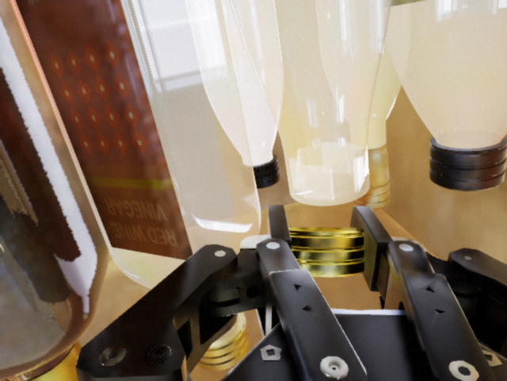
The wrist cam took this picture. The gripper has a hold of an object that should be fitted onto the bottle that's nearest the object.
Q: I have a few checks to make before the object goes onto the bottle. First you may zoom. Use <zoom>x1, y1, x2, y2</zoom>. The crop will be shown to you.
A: <zoom>210, 120, 410, 320</zoom>
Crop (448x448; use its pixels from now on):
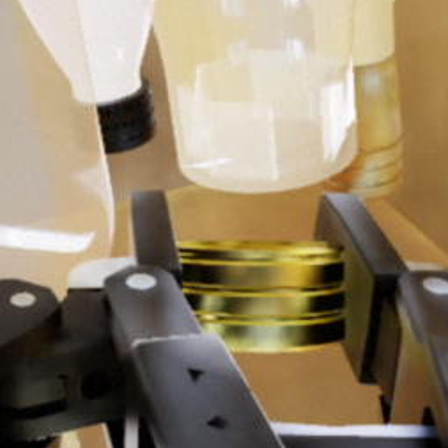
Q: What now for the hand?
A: Swing the object's back end 5° right and 28° away from the camera, pivoting on its leading end. Shift the object 4.4 mm right. Then slide it straight on.
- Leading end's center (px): [251, 244]
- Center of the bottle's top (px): [265, 151]
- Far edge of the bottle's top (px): [261, 118]
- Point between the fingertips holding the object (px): [239, 235]
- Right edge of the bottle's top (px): [357, 142]
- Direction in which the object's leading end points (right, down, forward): [0.00, -1.00, 0.05]
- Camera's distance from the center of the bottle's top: 15.2 cm
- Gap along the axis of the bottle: 18.9 mm
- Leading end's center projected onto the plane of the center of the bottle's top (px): [241, 155]
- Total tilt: 28°
